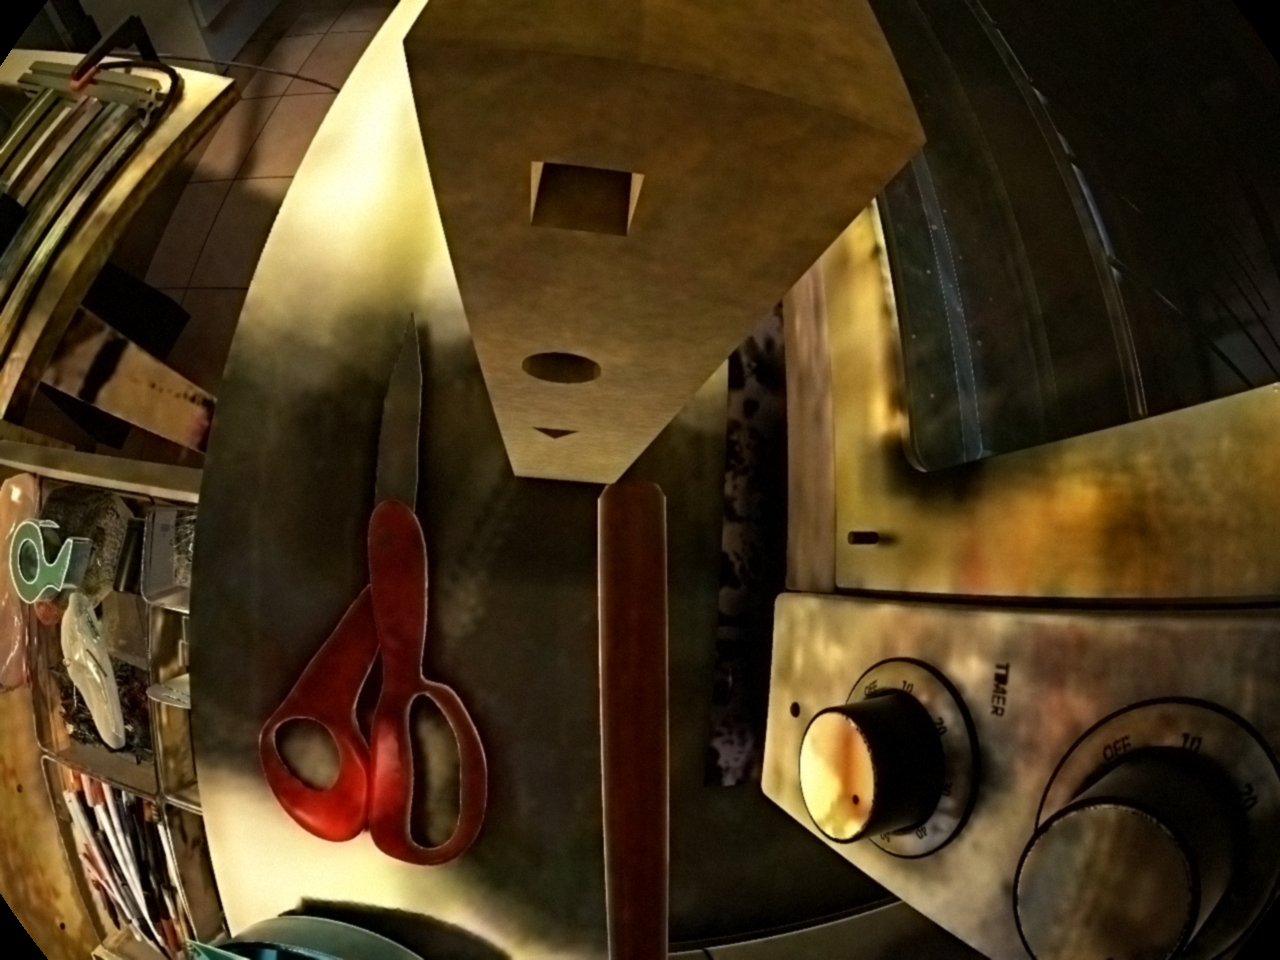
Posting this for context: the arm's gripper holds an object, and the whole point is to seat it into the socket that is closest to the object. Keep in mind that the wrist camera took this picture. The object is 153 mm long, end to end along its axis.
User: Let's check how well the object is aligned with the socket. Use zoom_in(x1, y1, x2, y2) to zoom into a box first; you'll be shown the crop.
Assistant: zoom_in(430, 230, 990, 790)
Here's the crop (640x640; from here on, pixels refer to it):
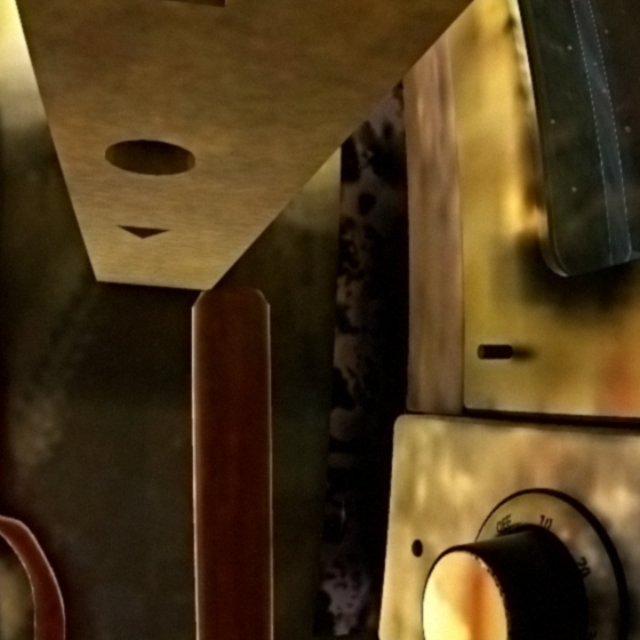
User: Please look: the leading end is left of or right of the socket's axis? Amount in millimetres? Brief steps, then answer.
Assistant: Leading end at [230, 291], socket at [150, 158]
Gap along the axis ≈ 17.2 mm
Pushed straight in, it lands at [239, 153]
Its miss has a component of 88.2 px right
Scale that way ≈ 7.97 px/mm
Offset = 88.2 / 7.97 = 11.1 mm
Answer: right, 11.1 mm
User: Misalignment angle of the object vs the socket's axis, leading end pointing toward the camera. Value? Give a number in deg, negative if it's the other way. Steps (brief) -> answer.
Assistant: If it were straight, the object would be seen about 81° from end-on
It's seen about 80° from end-on
Its rear end leans 81 - 80 = 1° toward the camera, so its leading end points away from the camera
Answer: -1
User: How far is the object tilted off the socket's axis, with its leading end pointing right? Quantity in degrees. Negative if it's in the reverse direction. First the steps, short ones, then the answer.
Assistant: Leading end at [230, 291]
30 mm back along its center line: [233, 551]
If it were straight, that would be at [216, 549]
The difference has a component of 16.5 px right
At about 8.72 px/mm, that's 16.5 / 8.72 = 1.9 mm
Its rear end leans asin(1.9 / 30) = 4° that way, so its leading end points left
Answer: -4
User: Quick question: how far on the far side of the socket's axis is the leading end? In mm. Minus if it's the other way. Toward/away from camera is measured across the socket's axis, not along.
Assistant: -4.4
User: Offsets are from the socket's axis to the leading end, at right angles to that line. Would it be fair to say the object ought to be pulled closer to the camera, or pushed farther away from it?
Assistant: pushed
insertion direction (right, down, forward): [0.05, -0.98, 0.17]
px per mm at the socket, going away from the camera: 2.8
